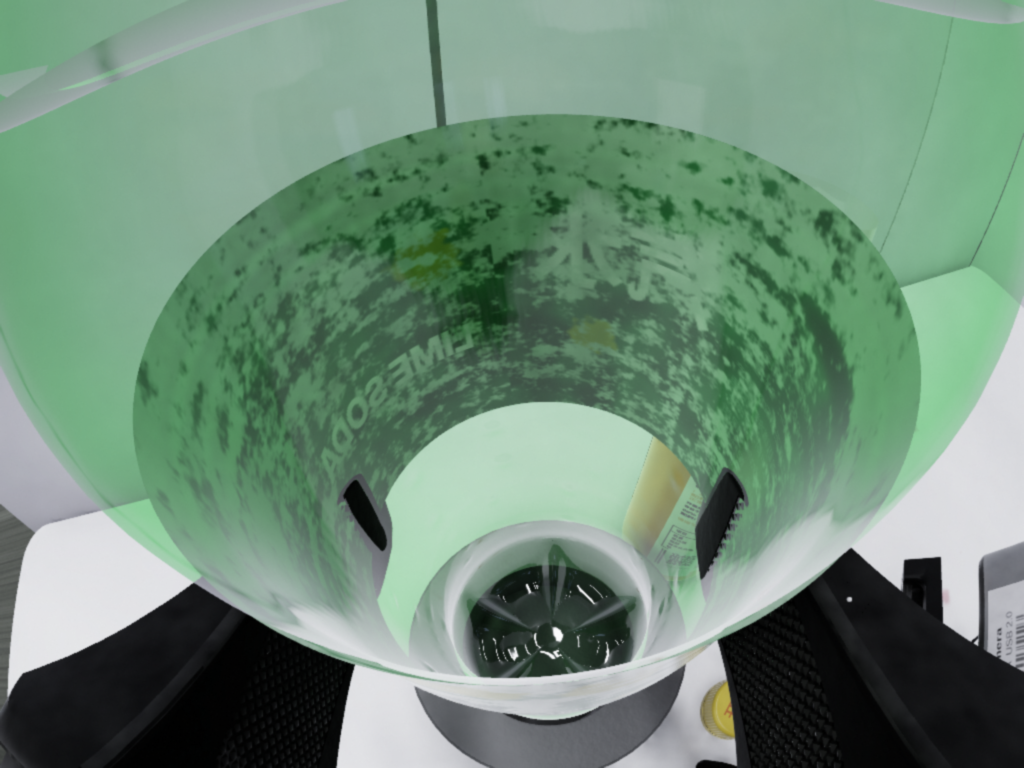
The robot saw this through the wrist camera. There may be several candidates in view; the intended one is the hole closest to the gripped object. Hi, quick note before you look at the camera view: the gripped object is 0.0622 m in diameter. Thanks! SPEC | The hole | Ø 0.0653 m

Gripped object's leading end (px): (550, 639)
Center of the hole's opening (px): (549, 642)
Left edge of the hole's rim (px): (462, 642)
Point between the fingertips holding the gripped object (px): (541, 492)
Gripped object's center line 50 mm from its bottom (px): (548, 607)
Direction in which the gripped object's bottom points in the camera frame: [0.09, 0.67, 0.74]

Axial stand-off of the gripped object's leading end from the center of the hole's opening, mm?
Hard to tell when looking along the axis: roughly 0 to 15 mm. A look from the side would settle it.
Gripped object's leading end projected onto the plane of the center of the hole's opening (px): (550, 641)
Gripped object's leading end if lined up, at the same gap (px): (549, 640)

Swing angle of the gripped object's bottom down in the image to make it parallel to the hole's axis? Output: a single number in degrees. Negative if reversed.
1

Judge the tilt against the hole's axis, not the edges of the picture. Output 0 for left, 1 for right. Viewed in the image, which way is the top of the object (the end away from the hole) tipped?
0

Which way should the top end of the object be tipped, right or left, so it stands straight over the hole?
It should be tipped right.
